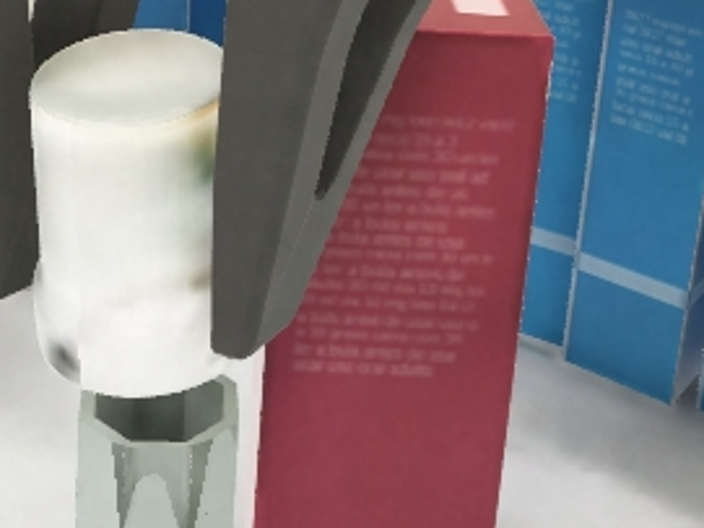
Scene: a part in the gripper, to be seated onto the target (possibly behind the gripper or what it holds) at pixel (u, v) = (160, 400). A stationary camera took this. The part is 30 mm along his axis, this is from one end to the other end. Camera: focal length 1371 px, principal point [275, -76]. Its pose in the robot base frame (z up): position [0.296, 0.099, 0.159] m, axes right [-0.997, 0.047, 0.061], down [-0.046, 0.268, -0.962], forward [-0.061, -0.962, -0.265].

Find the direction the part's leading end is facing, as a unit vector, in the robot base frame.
[-0.09, -0.18, -0.98]
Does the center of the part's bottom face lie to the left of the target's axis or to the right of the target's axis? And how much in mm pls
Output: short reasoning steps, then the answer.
Leading end at [152, 326], target at [160, 400]
Gap along the axis ≈ 10.3 mm
Pushed straight on, it lands at [148, 415]
Its miss has a component of 11.1 px to the left
Scale that way ≈ 9.74 px/mm
Offset = 11.1 / 9.74 = 1.1 mm
Answer: 1.1 mm left
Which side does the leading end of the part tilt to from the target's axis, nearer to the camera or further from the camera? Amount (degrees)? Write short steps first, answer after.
Leading end at [152, 326]
20 mm back along its center line: [139, 161]
If it were straight, that would be at [160, 142]
The difference has a component of 15.9 px nearer to the camera
At about 4.52 px/mm, that's 15.9 / 4.52 = 3.5 mm
Its top leans asin(3.5 / 20) = 10° that way, so its leading end points further from the camera
Answer: 10° further
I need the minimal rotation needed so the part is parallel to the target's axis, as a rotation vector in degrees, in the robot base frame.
[10, -5, 0]
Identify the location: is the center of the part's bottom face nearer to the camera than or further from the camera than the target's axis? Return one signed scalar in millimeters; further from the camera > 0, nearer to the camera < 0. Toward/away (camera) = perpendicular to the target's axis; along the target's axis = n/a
-2.6
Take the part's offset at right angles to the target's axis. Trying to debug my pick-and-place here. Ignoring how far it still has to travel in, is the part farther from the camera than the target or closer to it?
Closer
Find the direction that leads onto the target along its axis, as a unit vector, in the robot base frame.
[0.00, 0.00, -1.00]
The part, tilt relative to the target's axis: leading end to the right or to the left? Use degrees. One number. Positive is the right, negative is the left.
5
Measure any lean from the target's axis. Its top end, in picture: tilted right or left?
left
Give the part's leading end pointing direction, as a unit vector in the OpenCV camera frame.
[0.02, 0.90, 0.44]
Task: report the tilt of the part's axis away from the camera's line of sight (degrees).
48
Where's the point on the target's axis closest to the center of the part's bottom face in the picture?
[164, 312]
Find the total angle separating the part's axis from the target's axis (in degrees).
11
